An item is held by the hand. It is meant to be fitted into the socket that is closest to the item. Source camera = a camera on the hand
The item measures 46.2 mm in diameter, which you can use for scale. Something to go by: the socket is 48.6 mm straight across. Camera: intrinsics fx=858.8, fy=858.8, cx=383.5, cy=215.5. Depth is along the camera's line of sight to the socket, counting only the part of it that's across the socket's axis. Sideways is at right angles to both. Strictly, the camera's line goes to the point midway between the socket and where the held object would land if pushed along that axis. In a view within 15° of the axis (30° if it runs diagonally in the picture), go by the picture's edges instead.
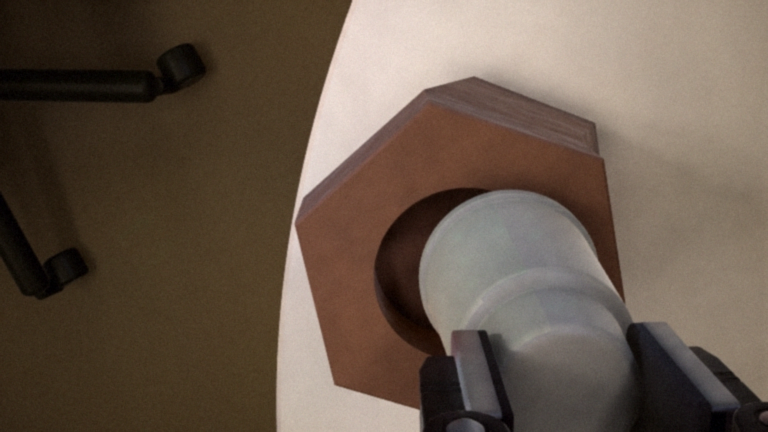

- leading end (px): (506, 274)
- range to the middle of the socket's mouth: 23.0 cm
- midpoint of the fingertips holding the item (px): (554, 370)
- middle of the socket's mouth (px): (464, 276)
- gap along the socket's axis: 3.9 mm
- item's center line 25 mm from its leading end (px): (523, 309)
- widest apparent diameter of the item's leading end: 177 px
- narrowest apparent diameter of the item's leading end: 165 px
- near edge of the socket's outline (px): (432, 194)
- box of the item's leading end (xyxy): [418, 188, 594, 356]

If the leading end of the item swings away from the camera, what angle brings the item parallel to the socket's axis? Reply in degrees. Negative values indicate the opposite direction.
0
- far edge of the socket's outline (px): (495, 354)
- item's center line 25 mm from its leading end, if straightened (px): (522, 309)
